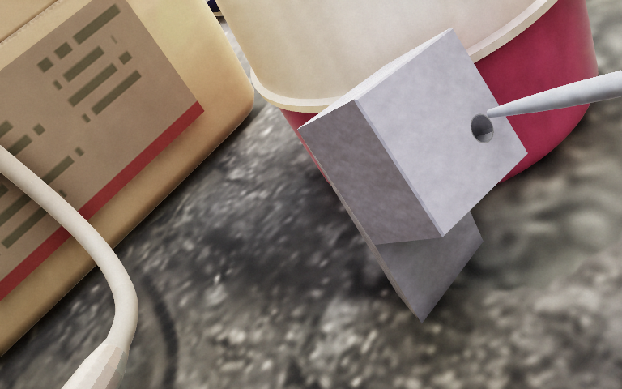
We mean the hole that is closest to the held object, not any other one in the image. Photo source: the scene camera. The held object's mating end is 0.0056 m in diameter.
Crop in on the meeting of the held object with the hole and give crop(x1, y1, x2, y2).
crop(450, 70, 570, 190)
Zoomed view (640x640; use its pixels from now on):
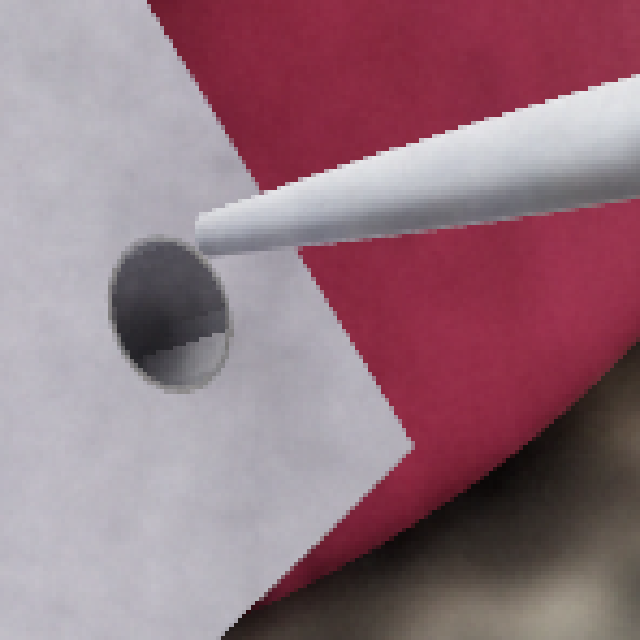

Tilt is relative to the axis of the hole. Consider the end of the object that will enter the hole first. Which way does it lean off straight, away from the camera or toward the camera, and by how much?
Toward the camera, 5°

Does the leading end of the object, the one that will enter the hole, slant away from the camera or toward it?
toward

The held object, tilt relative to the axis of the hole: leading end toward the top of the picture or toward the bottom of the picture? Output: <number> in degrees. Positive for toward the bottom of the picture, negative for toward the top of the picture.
-5

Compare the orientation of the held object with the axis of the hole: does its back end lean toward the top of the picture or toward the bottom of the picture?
Down

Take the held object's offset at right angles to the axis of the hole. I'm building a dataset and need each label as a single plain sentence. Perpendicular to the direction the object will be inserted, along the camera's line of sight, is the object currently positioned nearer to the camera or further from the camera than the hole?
It is positioned further from the camera.

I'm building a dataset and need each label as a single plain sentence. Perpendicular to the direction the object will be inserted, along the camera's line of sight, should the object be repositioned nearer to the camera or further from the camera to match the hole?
It should be repositioned nearer to the camera.

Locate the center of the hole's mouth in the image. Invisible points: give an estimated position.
(170, 313)

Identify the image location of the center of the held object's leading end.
(209, 235)

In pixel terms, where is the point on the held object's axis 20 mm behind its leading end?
(545, 158)

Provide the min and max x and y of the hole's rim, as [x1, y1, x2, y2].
[112, 241, 226, 386]

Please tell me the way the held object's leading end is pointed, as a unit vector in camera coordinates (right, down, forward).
[-0.55, 0.07, 0.83]

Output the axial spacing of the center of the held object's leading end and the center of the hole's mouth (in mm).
3 mm

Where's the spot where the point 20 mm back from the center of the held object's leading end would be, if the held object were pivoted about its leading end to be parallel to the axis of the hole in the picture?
(512, 129)

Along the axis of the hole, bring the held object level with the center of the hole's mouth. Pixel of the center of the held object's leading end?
(171, 248)
